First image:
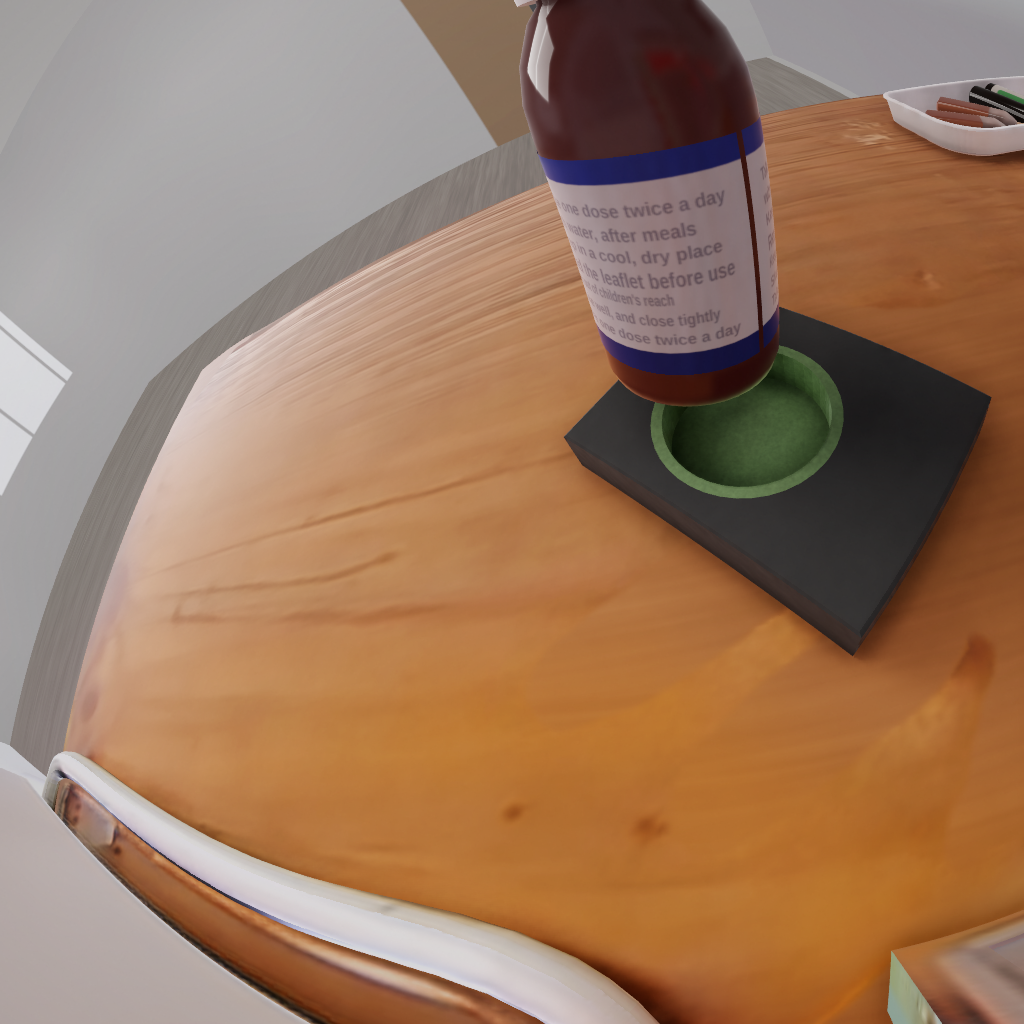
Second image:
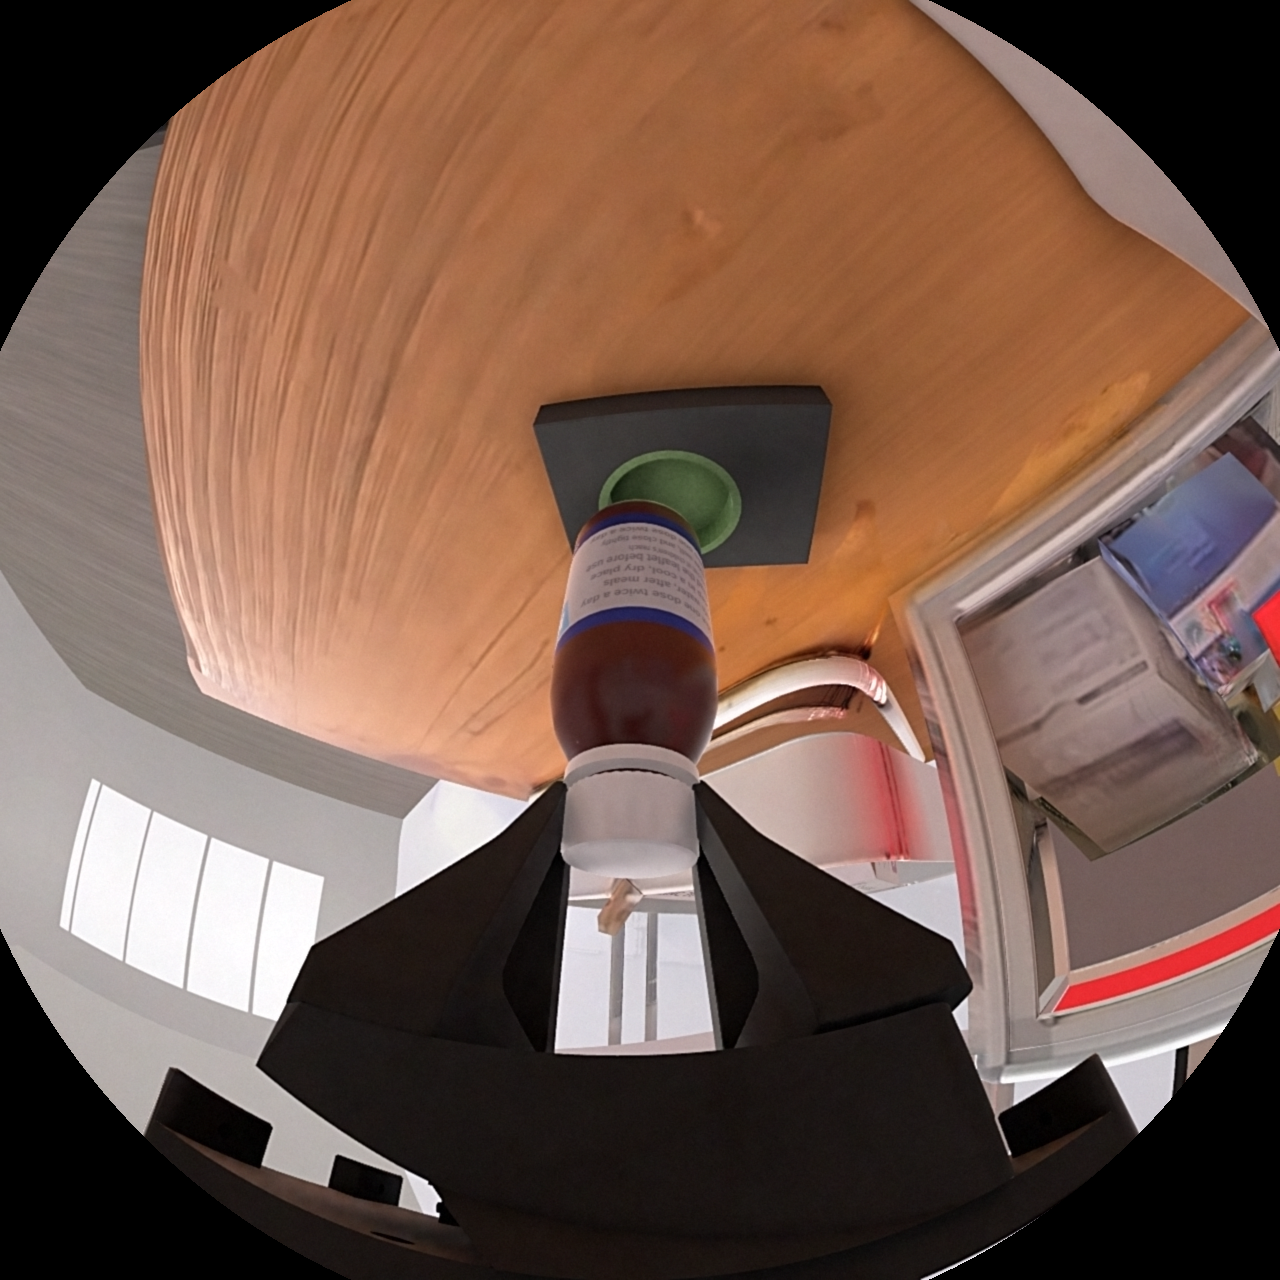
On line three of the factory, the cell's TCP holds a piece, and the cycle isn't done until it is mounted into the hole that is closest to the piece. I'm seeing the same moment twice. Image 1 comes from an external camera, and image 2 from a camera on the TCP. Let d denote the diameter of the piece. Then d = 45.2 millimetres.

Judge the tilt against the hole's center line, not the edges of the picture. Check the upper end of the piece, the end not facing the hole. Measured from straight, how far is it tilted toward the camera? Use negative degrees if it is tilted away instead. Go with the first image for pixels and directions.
-4.5°

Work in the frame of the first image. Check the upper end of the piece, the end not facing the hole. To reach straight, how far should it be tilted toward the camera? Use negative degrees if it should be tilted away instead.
4.5°

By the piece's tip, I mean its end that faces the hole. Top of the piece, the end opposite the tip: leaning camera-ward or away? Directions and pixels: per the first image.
Away

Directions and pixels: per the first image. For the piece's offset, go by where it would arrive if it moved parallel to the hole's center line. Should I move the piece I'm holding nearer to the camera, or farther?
I should move it nearer.

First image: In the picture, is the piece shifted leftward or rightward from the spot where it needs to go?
It's shifted leftward.

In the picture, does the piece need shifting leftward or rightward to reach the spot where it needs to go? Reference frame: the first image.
It needs shifting rightward.

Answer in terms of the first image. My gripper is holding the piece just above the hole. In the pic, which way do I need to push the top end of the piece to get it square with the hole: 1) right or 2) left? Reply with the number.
2

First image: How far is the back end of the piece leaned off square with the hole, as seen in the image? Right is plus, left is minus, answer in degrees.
6.9°

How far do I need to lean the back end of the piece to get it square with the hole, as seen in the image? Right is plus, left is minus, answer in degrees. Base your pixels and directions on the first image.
-6.9°
